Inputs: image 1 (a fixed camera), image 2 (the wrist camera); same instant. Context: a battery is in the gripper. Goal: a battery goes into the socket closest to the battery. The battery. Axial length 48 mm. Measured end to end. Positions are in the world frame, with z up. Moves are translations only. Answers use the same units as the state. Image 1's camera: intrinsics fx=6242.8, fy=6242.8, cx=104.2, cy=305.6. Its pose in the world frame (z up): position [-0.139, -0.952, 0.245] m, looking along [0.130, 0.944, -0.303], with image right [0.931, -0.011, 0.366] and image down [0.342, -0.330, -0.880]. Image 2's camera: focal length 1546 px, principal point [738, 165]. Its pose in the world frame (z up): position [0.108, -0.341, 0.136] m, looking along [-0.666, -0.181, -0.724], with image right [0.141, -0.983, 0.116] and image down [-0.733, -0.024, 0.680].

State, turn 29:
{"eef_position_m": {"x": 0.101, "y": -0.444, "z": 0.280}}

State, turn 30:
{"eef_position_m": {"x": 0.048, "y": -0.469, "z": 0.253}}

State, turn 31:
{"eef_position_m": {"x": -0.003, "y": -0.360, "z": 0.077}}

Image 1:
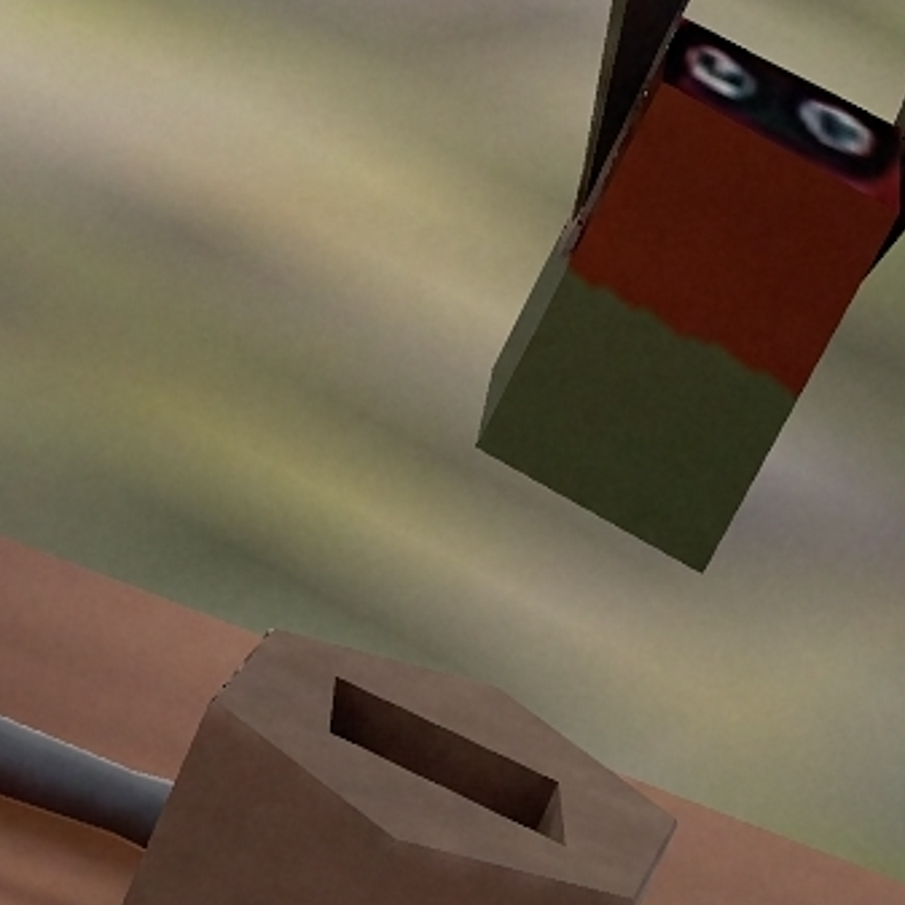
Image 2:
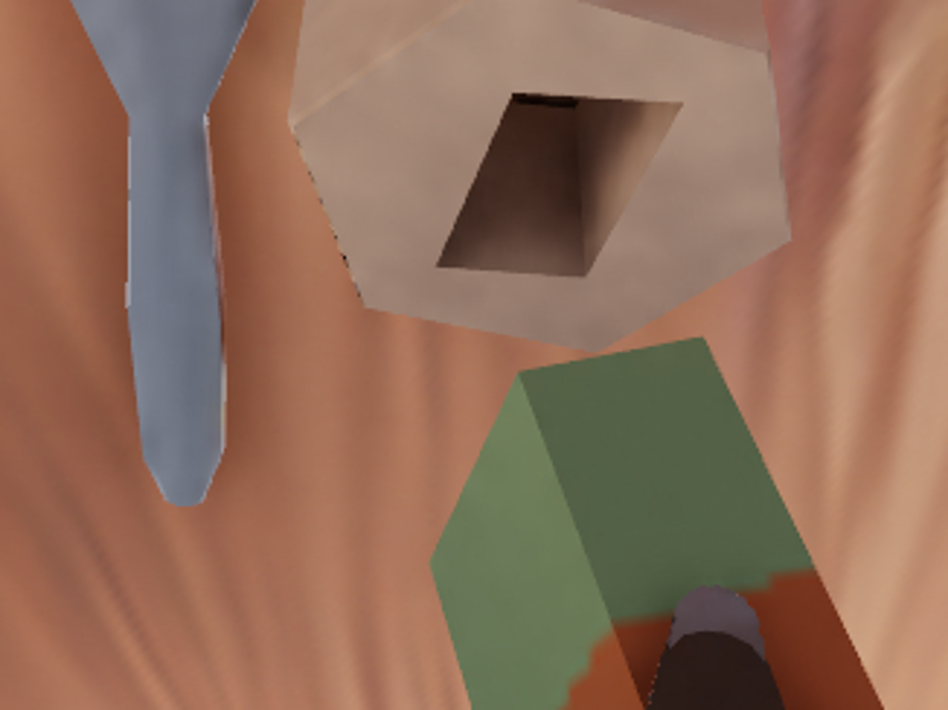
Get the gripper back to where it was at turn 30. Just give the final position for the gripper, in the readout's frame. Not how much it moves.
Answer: {"x": 0.048, "y": -0.469, "z": 0.253}
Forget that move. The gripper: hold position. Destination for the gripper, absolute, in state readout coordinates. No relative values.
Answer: {"x": -0.003, "y": -0.360, "z": 0.077}
